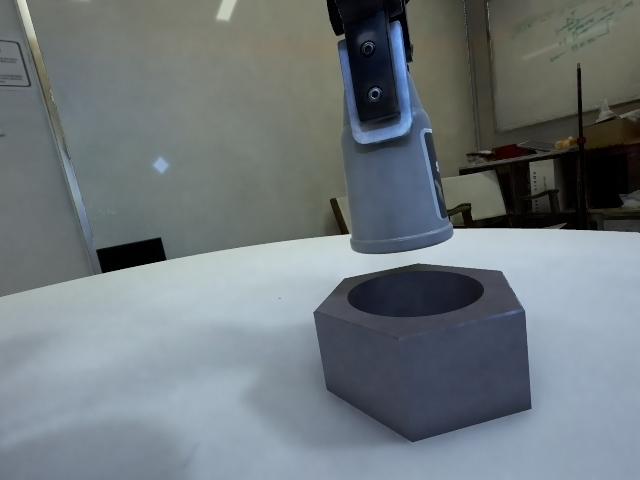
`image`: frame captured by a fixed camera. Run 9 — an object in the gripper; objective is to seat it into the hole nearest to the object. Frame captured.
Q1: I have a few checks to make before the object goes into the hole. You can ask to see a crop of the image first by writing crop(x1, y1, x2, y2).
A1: crop(270, 140, 530, 400)
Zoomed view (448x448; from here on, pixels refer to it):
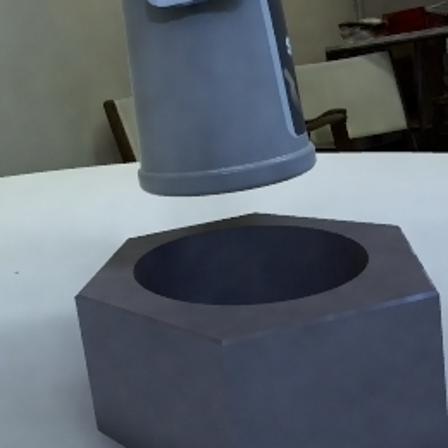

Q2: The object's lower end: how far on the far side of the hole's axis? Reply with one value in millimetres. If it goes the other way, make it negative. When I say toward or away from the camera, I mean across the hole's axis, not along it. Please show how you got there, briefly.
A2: Leading end at (225, 176), hole at (243, 258)
Gap along the axis ≈ 14.1 mm
Pushed straight in, it lands at (231, 227)
Its miss has a component of 31.2 px further from the camera
Scale that way ≈ 1.27 px/mm
Offset = 31.2 / 1.27 = 24.6 mm
Answer: 24.6
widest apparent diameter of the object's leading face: 177 px
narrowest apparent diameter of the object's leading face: 33 px
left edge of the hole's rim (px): (134, 266)
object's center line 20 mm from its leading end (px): (213, 100)
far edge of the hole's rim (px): (239, 226)
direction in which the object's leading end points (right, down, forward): [0.19, 0.97, 0.14]
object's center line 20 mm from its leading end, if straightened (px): (215, 100)
